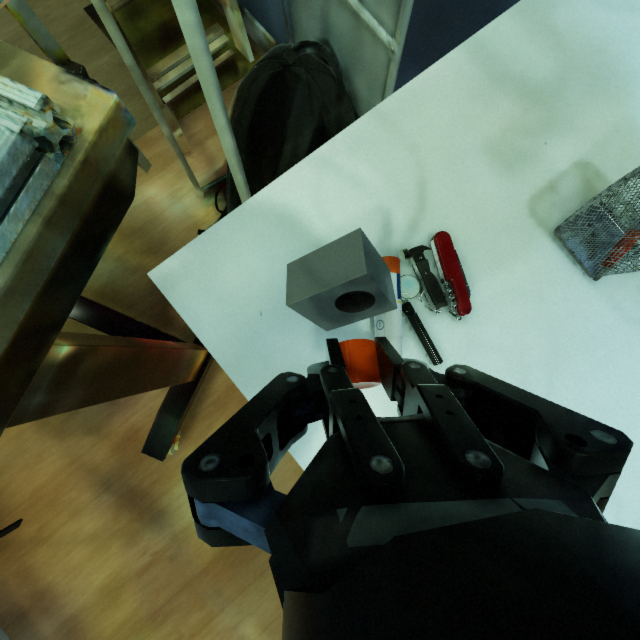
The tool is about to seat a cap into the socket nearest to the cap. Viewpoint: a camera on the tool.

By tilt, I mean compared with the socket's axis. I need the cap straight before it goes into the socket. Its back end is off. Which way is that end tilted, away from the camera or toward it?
Away from the camera.
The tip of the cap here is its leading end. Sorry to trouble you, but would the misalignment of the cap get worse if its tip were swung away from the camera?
No
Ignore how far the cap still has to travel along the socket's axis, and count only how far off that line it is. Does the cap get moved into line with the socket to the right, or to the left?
right
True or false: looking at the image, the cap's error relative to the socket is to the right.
False
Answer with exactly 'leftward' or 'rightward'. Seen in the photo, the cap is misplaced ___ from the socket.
leftward
